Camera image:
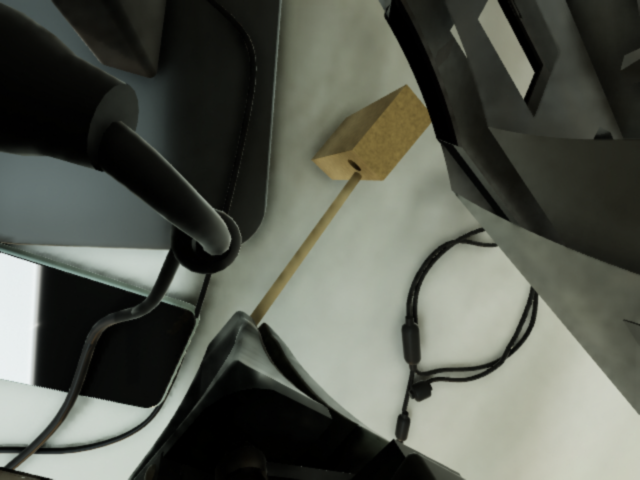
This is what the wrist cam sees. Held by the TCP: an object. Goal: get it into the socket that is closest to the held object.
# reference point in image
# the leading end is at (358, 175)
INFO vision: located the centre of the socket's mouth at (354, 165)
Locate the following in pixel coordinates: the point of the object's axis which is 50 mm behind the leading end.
(295, 262)

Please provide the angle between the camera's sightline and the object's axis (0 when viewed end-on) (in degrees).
65°

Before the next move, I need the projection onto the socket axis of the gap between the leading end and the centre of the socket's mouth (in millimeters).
3.1 mm

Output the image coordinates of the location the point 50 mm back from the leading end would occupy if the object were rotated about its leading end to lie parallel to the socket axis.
(289, 257)

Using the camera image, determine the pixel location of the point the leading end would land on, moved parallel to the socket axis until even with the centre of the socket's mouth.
(362, 169)

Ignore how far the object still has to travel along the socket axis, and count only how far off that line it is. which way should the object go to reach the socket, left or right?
left

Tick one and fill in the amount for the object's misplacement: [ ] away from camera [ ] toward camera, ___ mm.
Toward camera, 2.9 mm

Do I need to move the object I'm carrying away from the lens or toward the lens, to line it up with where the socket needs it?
I need to move it away from the lens.

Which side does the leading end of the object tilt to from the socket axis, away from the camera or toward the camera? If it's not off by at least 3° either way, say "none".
away

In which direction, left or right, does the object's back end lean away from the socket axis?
right

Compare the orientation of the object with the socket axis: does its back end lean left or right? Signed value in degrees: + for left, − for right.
-3
